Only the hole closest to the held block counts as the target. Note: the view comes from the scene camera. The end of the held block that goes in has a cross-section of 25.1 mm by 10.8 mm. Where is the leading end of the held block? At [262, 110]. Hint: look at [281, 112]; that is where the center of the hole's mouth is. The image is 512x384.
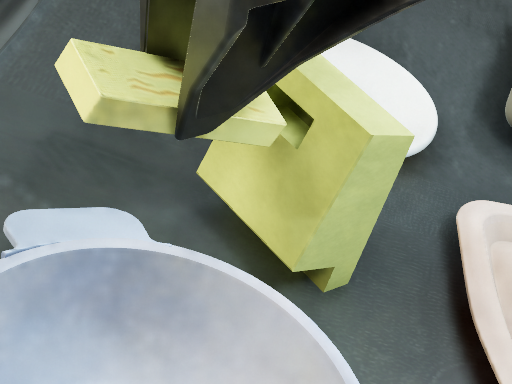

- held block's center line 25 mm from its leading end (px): [207, 101]
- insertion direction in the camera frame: [0.66, -0.03, 0.75]
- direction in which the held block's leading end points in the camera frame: [0.72, 0.07, 0.69]
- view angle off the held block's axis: 46.4°
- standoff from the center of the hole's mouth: 12 mm
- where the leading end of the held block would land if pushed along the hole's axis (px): [285, 111]
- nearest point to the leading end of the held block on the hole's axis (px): [258, 111]
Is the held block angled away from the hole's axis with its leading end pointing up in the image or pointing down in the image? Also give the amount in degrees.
5.3° down
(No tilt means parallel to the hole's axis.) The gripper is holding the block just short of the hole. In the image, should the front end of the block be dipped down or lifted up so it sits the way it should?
up
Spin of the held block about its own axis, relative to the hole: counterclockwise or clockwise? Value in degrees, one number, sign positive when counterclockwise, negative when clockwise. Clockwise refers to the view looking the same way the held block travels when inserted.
-9.7
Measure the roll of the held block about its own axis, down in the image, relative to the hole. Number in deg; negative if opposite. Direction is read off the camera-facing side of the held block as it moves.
9.7
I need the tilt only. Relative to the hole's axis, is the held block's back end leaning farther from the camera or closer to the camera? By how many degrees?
5.2° farther
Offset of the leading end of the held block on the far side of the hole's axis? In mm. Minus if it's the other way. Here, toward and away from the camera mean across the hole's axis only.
-2
